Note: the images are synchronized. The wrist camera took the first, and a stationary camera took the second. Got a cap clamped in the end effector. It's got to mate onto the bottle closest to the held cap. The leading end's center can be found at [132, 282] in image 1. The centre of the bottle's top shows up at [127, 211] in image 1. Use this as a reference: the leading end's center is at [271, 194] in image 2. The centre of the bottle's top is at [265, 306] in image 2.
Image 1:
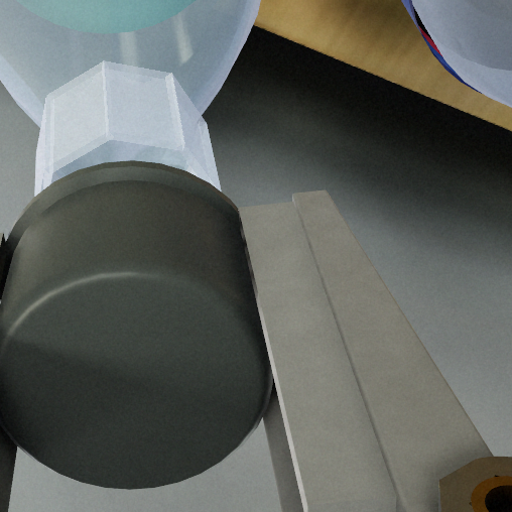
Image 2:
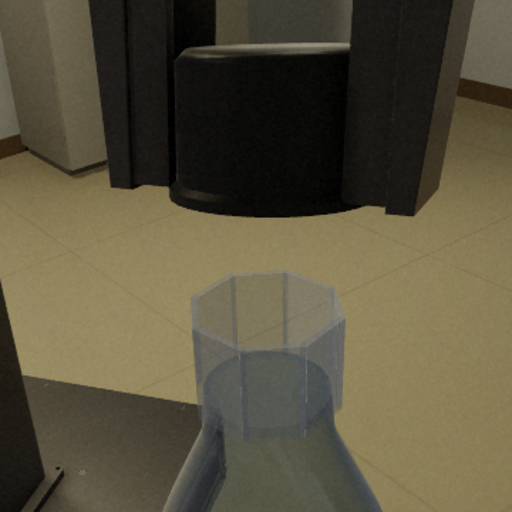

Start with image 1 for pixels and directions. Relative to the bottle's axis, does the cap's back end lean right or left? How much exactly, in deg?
3° left
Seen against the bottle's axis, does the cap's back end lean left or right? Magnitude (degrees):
3° left
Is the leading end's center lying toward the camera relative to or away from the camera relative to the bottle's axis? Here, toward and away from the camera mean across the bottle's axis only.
Toward
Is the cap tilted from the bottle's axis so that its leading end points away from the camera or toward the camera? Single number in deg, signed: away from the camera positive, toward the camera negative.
12
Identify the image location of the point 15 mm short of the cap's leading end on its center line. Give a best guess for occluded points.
[130, 341]
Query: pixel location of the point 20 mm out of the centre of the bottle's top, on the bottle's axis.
[133, 294]
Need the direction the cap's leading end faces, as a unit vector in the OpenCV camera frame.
[-0.02, -0.51, 0.86]
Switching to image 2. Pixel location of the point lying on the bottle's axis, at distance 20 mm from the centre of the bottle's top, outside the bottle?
[262, 213]
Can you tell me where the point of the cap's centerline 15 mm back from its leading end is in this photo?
[272, 111]
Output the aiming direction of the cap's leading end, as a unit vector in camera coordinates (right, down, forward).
[0.03, 0.94, 0.35]
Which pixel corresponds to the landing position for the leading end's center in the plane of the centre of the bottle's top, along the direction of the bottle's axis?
[273, 296]
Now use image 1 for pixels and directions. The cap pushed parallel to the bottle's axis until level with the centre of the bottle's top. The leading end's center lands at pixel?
[125, 191]
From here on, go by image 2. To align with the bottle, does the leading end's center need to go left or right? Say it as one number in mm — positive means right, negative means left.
-1.6
